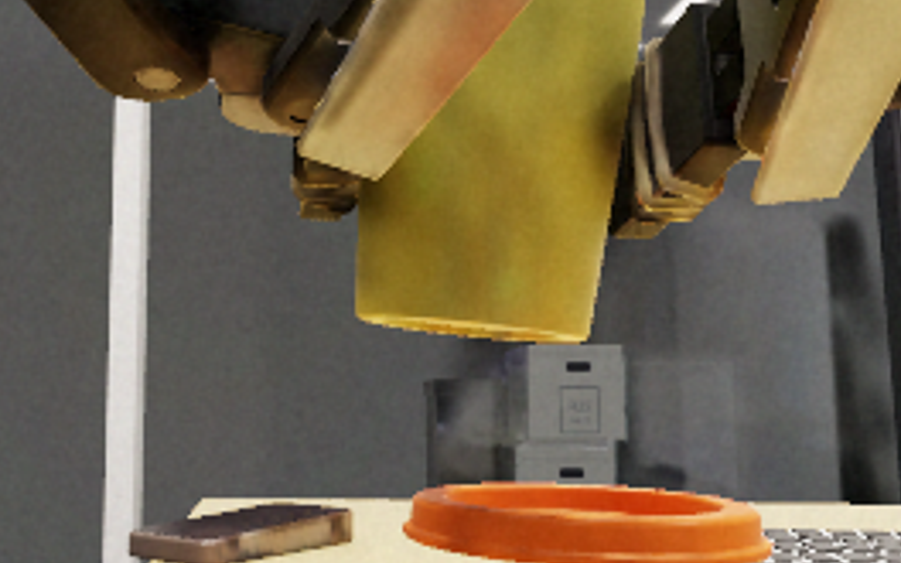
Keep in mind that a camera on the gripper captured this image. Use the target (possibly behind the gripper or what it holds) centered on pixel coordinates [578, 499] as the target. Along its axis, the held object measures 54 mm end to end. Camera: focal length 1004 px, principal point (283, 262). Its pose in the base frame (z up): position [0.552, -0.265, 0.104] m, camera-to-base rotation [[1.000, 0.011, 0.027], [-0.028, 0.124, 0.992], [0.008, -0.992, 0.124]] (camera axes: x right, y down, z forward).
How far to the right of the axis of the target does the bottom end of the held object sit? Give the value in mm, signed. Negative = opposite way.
-15.9

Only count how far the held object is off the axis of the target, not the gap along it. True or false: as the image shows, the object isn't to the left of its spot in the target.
False

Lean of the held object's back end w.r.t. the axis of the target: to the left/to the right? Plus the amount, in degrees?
6° right

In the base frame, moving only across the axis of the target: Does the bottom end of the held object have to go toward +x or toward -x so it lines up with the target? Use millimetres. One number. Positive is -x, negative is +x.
-14.9

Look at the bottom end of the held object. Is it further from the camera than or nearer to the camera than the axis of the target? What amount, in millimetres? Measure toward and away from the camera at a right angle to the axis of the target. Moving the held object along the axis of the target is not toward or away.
Unclear from this view: somewhere between 8.0 mm nearer and 10.0 mm further. I'd look again from closer, or from another side.

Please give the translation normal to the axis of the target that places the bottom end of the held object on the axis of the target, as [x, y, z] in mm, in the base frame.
[14.9, -5.8, 0.0]

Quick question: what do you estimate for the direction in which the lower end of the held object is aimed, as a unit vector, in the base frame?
[-0.10, 0.02, -0.99]

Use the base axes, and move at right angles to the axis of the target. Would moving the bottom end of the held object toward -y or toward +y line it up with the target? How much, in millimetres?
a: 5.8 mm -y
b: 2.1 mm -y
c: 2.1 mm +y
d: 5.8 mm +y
a

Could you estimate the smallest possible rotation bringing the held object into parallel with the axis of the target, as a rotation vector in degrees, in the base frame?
[-1, -6, 0]

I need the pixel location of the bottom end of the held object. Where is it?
(469, 330)

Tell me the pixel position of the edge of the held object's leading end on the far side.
(474, 337)

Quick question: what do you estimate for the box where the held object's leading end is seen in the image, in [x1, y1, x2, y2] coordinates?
[354, 315, 588, 343]

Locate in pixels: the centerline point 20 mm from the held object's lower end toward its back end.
(480, 206)

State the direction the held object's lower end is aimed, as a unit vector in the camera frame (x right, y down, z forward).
[-0.11, 0.99, -0.11]

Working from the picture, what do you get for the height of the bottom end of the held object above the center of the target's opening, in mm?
25.6

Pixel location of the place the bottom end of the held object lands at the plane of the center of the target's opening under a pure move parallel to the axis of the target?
(471, 495)
